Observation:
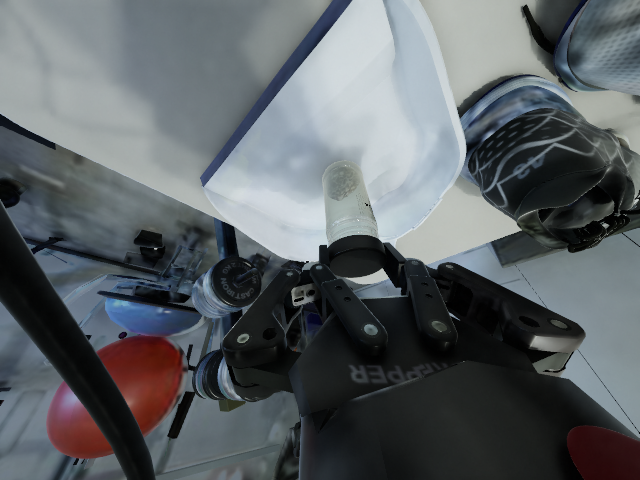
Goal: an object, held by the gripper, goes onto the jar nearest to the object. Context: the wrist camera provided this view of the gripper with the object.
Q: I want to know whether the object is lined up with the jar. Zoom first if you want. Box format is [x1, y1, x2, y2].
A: [310, 200, 410, 300]
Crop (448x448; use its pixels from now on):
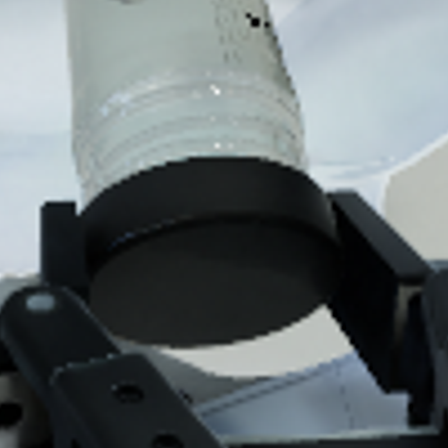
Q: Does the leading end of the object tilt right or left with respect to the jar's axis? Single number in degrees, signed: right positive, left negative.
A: 1
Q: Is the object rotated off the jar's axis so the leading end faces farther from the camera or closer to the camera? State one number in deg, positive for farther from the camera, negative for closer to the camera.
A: 0
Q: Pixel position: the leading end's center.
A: (198, 233)
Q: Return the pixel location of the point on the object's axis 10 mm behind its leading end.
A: (206, 278)
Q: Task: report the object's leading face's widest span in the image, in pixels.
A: 262 px
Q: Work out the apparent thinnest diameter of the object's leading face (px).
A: 138 px
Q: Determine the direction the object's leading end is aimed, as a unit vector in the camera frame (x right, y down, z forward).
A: [-0.03, -0.80, 0.60]
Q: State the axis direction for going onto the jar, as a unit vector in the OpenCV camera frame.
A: [-0.04, -0.80, 0.60]
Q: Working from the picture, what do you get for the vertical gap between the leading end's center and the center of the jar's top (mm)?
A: 5.5 mm
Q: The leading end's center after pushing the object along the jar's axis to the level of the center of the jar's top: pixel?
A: (194, 210)
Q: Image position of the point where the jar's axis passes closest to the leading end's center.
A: (202, 235)
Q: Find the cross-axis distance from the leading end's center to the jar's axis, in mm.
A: 1.0 mm
